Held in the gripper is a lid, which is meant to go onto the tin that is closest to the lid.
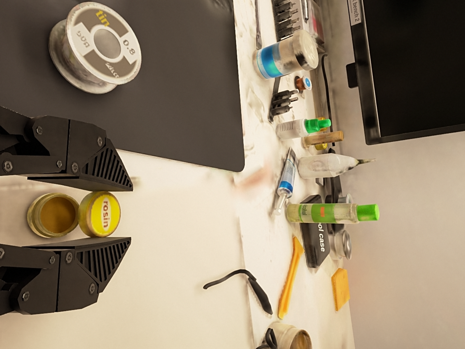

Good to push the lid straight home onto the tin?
No. Swing the lid's tail end 17.3 degrees closer to the camera, pivoting on its leading end. Shift the lid 1.0 mm up in the image and 14.4 mm closer to the camera. Then push it straight on.
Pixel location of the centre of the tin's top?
(60, 214)
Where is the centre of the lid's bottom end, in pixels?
(96, 214)
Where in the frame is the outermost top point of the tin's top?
(61, 194)
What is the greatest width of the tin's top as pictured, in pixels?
44
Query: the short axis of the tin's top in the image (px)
40
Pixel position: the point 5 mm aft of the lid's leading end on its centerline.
(102, 214)
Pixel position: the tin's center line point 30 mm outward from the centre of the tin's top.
(83, 213)
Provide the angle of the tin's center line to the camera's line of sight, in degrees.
23.1
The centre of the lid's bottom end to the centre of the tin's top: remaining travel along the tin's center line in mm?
17.8 mm
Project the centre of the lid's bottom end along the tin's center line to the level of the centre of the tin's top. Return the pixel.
(82, 214)
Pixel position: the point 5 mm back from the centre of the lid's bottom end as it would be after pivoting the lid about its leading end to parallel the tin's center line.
(100, 214)
